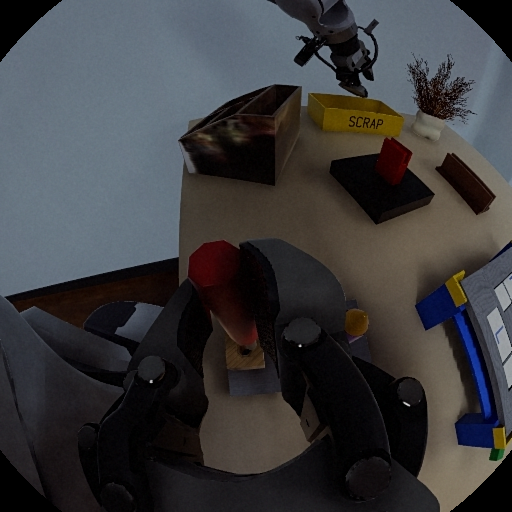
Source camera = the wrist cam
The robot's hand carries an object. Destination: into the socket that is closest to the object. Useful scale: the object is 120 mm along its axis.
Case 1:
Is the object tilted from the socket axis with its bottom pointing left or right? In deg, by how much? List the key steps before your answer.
Bottom at (251, 345)
50 mm back along its center line: (242, 327)
If it were straight, that would be at (245, 330)
The difference has a component of 2.3 px left
At about 1.69 px/mm, that's 2.3 / 1.69 = 1.4 mm
Its back end leans asin(1.4 / 50) = 2° that way, so its bottom points right
Answer: right, 2°
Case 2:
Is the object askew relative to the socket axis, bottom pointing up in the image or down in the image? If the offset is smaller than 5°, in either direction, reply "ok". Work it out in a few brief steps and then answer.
Bottom at (251, 345)
50 mm back along its center line: (242, 327)
If it were straight, that would be at (245, 330)
The difference has a component of 3.9 px up in the image
At about 1.62 px/mm, that's 3.9 / 1.62 = 2.4 mm
Its back end leans asin(2.4 / 50) = 3° that way, so its bottom points down in the image
Answer: ok
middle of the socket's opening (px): (243, 349)
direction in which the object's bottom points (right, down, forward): [0.08, 0.58, 0.81]
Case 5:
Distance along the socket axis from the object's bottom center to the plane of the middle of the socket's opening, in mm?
Hard to tell from nearly end-on: roughly 0 to 13 mm. A side view would settle it.
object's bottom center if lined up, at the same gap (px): (243, 348)
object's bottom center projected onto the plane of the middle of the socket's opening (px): (251, 345)
